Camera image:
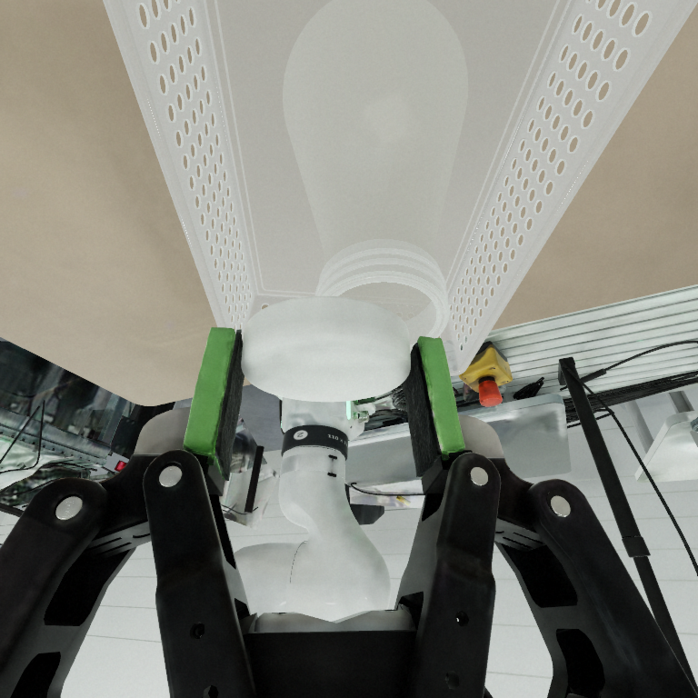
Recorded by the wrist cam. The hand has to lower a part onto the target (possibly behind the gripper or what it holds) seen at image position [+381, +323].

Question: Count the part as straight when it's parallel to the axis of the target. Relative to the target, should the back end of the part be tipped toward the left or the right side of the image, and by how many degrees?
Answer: Toward the left side, 2 degrees
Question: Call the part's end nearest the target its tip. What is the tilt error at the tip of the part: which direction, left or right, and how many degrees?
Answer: Left, 2°
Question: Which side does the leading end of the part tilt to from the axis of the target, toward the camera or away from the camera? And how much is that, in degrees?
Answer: Toward, 10 deg
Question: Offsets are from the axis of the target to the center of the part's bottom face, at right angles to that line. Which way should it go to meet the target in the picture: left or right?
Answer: Right
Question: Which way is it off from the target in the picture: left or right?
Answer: Left
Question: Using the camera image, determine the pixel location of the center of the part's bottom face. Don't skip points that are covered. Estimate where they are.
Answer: (327,338)
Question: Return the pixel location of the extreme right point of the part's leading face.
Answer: (408,337)
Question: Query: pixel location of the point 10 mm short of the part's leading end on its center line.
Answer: (327,366)
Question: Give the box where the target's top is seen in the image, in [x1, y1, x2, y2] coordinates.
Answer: [313, 273, 449, 360]
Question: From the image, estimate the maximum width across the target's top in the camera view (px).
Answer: 136 px
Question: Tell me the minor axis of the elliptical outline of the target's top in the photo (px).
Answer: 85 px
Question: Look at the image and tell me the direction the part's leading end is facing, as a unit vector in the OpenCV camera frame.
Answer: [-0.01, -0.91, 0.41]
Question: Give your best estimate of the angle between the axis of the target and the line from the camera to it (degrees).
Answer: 51 deg
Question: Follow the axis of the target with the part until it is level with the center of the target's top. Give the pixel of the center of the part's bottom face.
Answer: (328,322)
